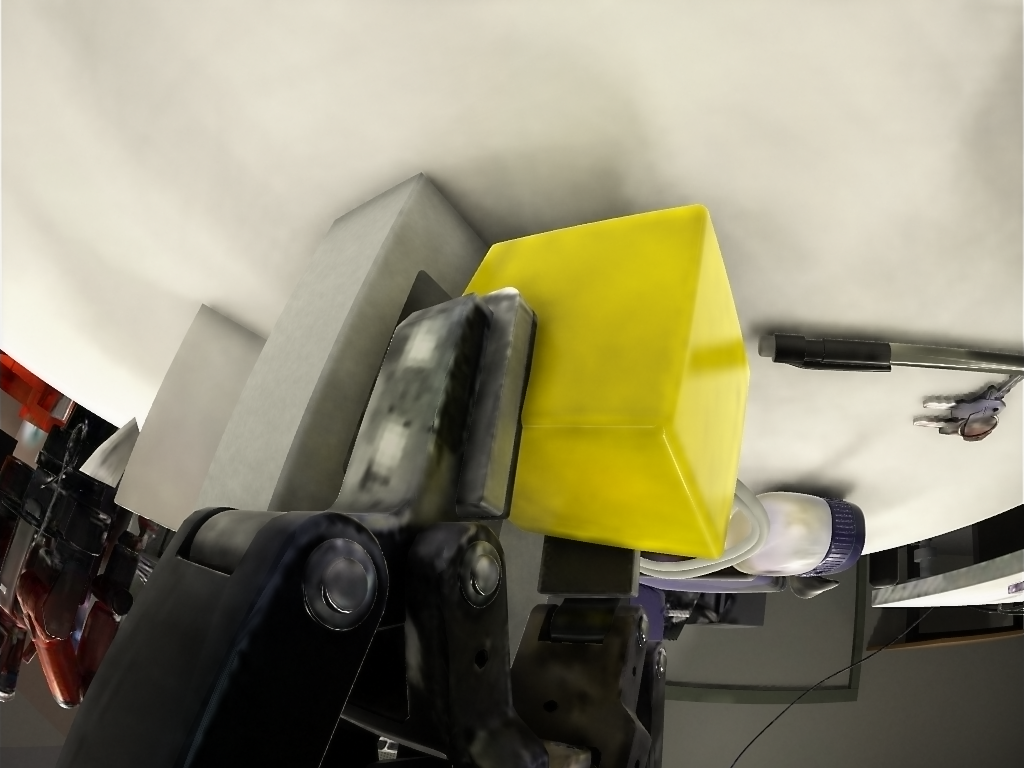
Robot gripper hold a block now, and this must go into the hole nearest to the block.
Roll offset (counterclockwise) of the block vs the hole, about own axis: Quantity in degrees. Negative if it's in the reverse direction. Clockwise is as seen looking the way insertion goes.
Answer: -7
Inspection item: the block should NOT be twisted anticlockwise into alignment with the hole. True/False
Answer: False
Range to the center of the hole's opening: 11.5 cm
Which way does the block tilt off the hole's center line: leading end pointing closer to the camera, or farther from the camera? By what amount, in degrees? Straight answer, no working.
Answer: Farther, 2°
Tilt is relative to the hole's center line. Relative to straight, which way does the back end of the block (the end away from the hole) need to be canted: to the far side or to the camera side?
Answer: Far side
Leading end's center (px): [505, 392]
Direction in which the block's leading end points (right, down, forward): [-0.80, 0.02, 0.59]
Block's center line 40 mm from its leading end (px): [674, 390]
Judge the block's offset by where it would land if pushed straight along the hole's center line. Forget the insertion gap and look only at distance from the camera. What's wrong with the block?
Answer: Too far from the camera.
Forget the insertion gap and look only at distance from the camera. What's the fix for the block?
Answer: Move it toward the camera.
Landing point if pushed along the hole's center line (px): [471, 396]
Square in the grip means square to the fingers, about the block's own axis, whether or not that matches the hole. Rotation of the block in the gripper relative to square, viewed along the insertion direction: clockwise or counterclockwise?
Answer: Clockwise
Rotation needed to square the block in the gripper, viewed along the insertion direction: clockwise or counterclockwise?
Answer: Counterclockwise
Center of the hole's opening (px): [458, 416]
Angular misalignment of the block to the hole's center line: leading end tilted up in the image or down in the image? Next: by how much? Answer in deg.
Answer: Up, 5°
